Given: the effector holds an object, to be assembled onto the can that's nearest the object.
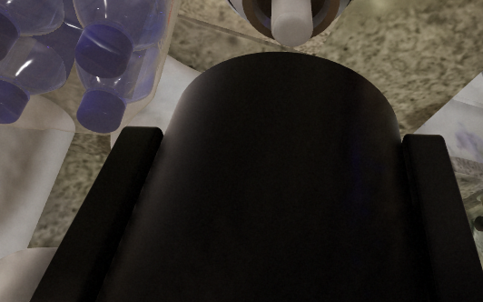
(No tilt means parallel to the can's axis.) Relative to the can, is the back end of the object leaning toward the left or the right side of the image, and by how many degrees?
Toward the left side, 5 degrees
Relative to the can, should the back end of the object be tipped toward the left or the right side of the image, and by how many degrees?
Toward the right side, 5 degrees
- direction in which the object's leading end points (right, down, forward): [0.07, -0.73, 0.68]
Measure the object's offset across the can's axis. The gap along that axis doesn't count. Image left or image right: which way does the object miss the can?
Image left
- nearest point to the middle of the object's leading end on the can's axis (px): (295,135)
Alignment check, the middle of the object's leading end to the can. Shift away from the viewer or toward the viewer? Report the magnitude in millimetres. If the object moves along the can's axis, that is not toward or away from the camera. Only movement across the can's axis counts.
3.4 mm toward
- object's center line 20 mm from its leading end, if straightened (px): (286,226)
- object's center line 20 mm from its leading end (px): (277,220)
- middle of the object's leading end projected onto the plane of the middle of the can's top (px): (284,42)
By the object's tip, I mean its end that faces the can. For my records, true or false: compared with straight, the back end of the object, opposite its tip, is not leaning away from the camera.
True
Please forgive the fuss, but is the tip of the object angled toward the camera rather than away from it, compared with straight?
No
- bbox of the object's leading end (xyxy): [174, 51, 399, 204]
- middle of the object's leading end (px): (285,144)
